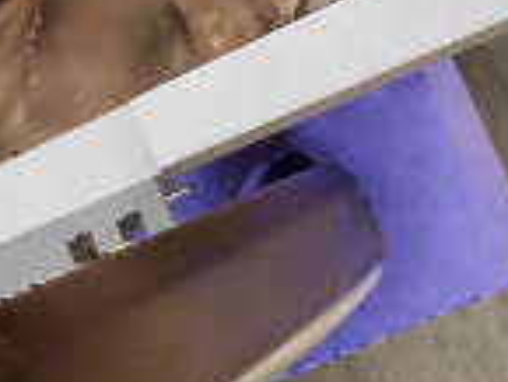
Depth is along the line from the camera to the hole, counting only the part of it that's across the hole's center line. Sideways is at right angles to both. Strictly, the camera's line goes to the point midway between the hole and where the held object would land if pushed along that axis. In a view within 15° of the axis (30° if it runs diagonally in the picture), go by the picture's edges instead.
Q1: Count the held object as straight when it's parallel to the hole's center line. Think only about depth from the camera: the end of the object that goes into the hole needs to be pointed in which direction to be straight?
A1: Toward the camera
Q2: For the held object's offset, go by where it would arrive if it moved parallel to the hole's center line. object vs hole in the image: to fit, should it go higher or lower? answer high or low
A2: high
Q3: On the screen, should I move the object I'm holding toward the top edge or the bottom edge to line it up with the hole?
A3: top
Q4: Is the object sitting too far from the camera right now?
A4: No
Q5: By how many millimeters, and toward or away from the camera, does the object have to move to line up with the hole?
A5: 8.3 mm away from the camera.
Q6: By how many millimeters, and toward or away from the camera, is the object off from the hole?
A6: 8.3 mm toward the camera.
